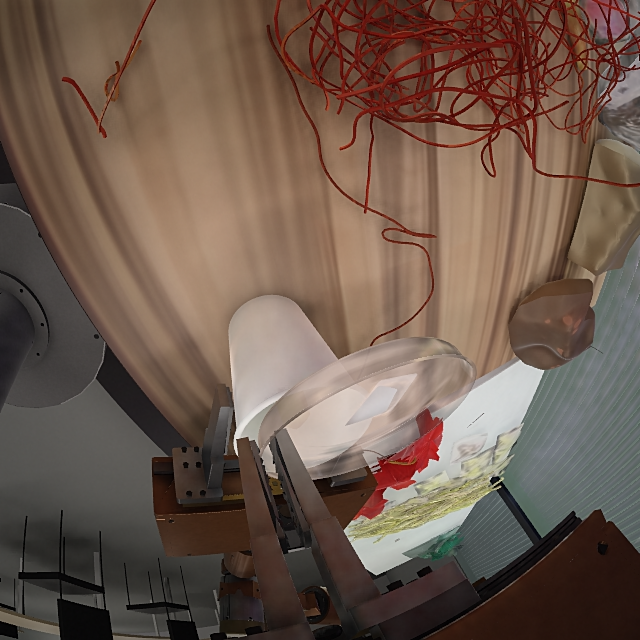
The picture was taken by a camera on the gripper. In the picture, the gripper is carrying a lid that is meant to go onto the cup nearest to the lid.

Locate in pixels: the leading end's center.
(363, 409)

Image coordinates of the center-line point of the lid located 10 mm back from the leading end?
(373, 430)

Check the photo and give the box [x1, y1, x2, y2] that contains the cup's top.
[234, 382, 374, 473]

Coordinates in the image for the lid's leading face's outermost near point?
(349, 351)

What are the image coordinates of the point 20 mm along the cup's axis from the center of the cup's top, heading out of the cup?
(322, 469)

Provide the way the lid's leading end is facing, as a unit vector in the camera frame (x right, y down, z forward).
[-0.32, -0.69, 0.65]

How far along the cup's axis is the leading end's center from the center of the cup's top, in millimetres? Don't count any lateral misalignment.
14 mm

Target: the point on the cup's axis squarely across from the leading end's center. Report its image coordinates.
(317, 459)

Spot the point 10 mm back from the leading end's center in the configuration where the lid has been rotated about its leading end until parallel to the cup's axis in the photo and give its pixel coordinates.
(374, 427)

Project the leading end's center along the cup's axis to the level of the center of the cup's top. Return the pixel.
(350, 385)

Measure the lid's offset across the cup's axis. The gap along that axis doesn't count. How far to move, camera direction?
22 mm away from the camera.

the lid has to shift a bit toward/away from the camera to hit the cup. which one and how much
away, 22 mm

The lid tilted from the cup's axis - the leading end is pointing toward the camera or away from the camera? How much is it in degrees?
9° toward

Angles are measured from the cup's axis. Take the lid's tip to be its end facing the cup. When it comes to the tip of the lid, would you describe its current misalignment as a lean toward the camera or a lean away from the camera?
Toward

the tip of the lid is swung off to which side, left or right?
right
